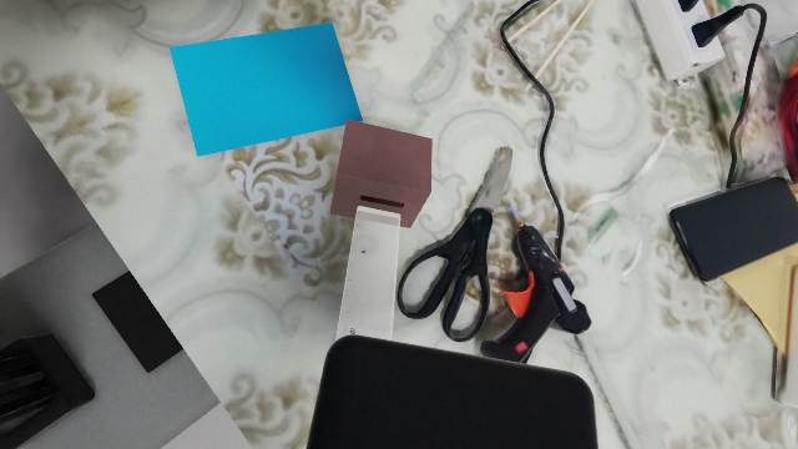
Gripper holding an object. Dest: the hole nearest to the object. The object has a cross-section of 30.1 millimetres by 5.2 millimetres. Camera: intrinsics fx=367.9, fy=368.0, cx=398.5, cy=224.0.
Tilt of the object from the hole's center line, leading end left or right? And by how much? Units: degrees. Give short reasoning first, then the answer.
Leading end at (378, 211)
50 mm back along its center line: (371, 276)
If it were straight, that would be at (371, 279)
The difference has a component of 0.6 px left
At about 1.63 px/mm, that's 0.6 / 1.63 = 0.4 mm
Its tail end leans asin(0.4 / 50) = 0° that way
So: 0 degrees
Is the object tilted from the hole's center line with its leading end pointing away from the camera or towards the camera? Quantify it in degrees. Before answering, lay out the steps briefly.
Leading end at (378, 211)
50 mm back along its center line: (371, 276)
If it were straight, that would be at (371, 279)
The difference has a component of 2.9 px towards the camera
At about 0.62 px/mm, that's 2.9 / 0.62 = 4.7 mm
Its tail end leans asin(4.7 / 50) = 5° that way, so its leading end points away from the camera
So: 5 degrees away
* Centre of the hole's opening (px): (382, 201)
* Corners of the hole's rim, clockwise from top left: (361, 195), (404, 203), (402, 208), (359, 199)
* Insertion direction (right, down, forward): [0.06, -0.86, 0.51]
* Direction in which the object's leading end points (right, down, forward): [0.06, -0.81, 0.59]
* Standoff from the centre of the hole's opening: 8.2 mm
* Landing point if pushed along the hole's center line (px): (379, 202)
